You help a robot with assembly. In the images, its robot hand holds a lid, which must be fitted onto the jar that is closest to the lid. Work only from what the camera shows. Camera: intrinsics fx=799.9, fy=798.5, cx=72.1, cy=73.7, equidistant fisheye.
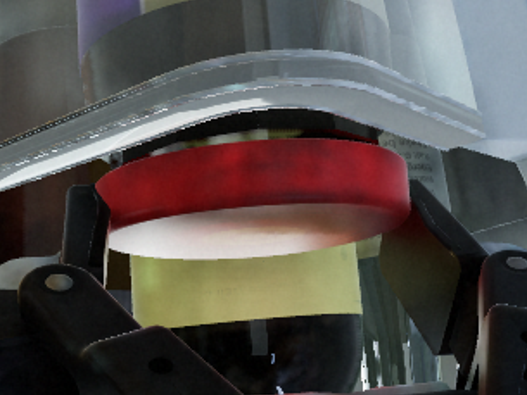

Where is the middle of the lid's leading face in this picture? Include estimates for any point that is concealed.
[250, 183]
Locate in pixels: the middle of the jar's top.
[248, 173]
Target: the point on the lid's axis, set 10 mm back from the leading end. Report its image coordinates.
[253, 231]
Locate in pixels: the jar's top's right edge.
[383, 158]
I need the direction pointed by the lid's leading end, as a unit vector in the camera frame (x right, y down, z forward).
[-0.01, -0.93, 0.37]
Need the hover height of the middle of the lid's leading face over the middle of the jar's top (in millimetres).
3.1
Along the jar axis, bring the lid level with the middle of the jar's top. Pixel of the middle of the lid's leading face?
[249, 168]
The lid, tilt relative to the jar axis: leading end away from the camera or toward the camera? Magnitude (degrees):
0°
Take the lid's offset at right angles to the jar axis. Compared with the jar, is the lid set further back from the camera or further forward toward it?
Further forward
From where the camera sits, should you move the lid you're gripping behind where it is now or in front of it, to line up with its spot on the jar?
Behind
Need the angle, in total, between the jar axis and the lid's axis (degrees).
1
